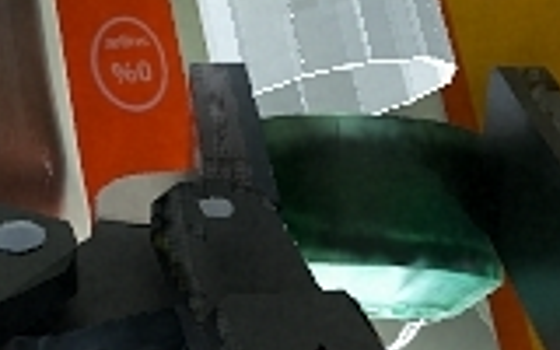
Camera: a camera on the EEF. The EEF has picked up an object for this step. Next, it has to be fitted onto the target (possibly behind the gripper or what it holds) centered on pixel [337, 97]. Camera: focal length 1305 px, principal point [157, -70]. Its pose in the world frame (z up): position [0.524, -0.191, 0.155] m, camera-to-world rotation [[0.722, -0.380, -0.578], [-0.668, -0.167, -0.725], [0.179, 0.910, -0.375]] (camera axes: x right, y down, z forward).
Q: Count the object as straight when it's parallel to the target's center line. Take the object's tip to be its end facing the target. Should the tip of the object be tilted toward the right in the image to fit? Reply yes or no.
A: no

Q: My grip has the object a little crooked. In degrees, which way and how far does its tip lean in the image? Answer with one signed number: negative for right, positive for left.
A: -12.9°

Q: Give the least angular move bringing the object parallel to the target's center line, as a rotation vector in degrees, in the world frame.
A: [6, 11, 0]

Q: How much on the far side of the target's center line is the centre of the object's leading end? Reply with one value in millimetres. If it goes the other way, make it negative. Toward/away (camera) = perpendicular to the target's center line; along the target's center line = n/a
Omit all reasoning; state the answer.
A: +2.7

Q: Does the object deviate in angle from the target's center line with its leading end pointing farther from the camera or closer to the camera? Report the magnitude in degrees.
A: closer, 0.5 degrees

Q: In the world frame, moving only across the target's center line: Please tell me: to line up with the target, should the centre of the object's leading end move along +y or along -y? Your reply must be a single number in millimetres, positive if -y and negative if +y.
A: -2.3

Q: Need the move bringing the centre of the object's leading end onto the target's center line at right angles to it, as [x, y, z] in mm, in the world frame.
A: [1.3, 2.3, 0.0]

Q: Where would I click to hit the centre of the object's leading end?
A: [348, 140]

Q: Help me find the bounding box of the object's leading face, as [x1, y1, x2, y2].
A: [208, 111, 492, 164]

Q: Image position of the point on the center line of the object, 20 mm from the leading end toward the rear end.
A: [349, 288]

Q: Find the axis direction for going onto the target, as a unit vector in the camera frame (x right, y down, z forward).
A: [-0.18, -0.91, 0.37]

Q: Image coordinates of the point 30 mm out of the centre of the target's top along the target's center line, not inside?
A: [389, 316]

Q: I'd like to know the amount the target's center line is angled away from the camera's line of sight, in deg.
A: 76.7 degrees

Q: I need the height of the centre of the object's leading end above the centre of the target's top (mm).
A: 5.6 mm

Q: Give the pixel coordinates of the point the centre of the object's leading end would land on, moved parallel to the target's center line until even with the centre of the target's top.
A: [338, 101]

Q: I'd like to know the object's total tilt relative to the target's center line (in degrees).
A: 12.9 degrees
